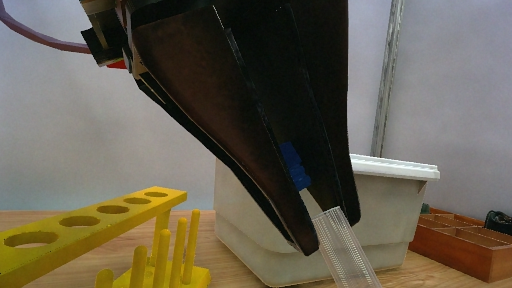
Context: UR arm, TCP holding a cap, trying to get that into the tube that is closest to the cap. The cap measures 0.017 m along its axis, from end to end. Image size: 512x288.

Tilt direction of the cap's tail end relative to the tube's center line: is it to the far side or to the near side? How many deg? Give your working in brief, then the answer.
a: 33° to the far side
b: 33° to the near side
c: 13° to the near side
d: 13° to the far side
Leading end at [299, 190]
10 mm back along its center line: [284, 166]
If it were straight, that would be at [287, 166]
The difference has a component of 1.7 px to the near side
At about 0.78 px/mm, that's 1.7 / 0.78 = 2.2 mm
Its tail end leans asin(2.2 / 10) = 13° that way, so its leading end points to the far side
Final answer: c
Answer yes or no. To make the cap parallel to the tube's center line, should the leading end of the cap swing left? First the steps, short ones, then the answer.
Leading end at [299, 190]
10 mm back along its center line: [284, 166]
If it were straight, that would be at [287, 166]
The difference has a component of 2.8 px left
At about 2.76 px/mm, that's 2.8 / 2.76 = 1.0 mm
Its tail end leans asin(1.0 / 10) = 6° that way, so its leading end points right
Final answer: yes
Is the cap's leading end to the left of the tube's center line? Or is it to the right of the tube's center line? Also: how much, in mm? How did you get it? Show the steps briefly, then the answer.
Leading end at [299, 190], tube at [323, 214]
Gap along the axis ≈ 10.6 mm
Pushed straight in, it lands at [313, 219]
Its miss has a component of 10.9 px left
Scale that way ≈ 3.01 px/mm
Offset = 10.9 / 3.01 = 3.6 mm
Final answer: 3.6 mm left
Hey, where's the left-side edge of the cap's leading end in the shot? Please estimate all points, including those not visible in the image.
[286, 198]
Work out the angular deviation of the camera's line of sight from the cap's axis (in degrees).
88
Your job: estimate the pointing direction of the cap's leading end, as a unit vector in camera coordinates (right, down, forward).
[0.51, 0.84, -0.19]
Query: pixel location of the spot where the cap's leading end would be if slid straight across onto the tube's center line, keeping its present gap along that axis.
[308, 185]
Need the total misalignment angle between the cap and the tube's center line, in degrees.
14
